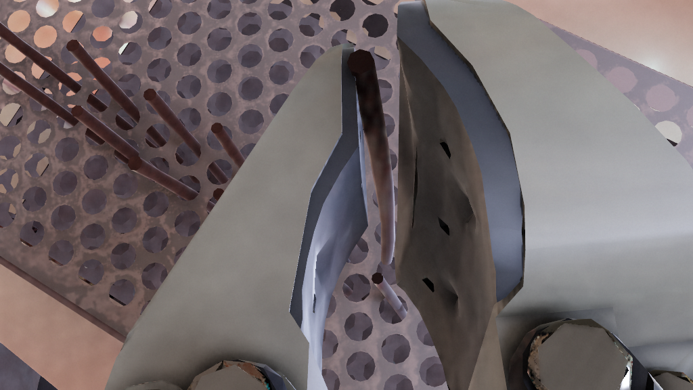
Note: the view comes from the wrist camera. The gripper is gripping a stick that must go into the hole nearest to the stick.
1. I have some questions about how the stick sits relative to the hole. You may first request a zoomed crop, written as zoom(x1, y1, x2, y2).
zoom(340, 230, 440, 330)
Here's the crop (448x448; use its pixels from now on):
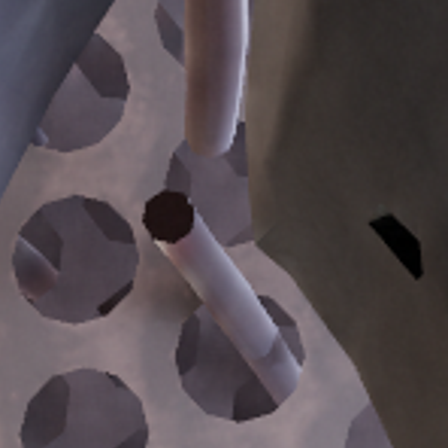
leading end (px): (210,133)
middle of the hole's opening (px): (228,182)
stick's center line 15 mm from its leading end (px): (203,79)
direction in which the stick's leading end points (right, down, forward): [0.07, 0.27, 0.96]
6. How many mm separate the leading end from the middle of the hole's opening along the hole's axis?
Unclear from nearly end-on: about 1 to 24 mm. A look from the side would settle it.
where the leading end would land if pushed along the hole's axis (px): (238,187)
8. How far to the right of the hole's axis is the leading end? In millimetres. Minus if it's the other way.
0.6
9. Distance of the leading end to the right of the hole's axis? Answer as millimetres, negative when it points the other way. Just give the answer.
0.6
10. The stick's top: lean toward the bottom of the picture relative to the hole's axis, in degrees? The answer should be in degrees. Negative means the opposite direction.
-1
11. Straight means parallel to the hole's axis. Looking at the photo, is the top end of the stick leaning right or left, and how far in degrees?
Right, 4°
